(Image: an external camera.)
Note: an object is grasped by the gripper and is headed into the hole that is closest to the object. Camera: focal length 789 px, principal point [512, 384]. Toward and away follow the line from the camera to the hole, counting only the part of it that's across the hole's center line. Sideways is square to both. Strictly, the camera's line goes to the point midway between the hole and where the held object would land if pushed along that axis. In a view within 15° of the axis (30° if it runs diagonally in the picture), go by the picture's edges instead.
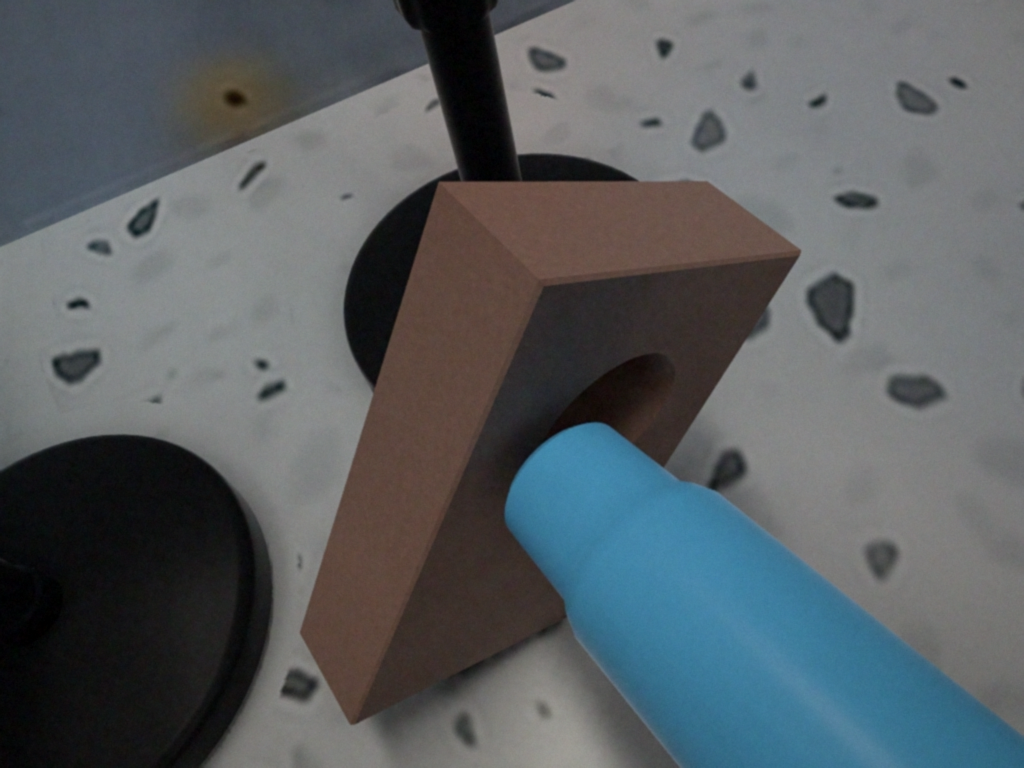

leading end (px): [557, 476]
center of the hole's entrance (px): [607, 422]
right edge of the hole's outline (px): [673, 362]
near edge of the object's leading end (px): [528, 449]
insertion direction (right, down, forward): [-0.58, -0.64, 0.50]
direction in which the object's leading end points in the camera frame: [-0.58, -0.54, 0.61]
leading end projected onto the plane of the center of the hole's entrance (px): [535, 450]
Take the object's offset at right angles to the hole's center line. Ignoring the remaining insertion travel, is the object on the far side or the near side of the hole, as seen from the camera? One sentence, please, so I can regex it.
It is on the near side.
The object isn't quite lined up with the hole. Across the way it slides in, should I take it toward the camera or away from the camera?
away
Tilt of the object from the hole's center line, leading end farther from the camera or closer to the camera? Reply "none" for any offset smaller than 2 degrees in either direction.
farther
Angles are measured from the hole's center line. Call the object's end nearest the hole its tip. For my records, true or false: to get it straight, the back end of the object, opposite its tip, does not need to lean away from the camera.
False
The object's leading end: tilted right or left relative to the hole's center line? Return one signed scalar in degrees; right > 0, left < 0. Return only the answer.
-4
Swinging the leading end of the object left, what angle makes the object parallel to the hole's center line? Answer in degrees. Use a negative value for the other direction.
-4
